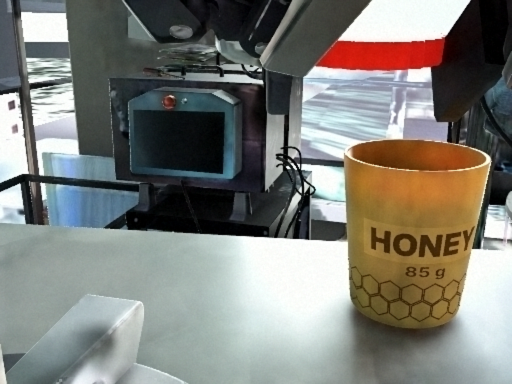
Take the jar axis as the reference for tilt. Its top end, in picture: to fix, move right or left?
left
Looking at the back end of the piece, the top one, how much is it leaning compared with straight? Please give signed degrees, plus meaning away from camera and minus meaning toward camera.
-5°
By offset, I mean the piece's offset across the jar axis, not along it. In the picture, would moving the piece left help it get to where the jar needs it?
No
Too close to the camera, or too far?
Too far.
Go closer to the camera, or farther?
Closer.
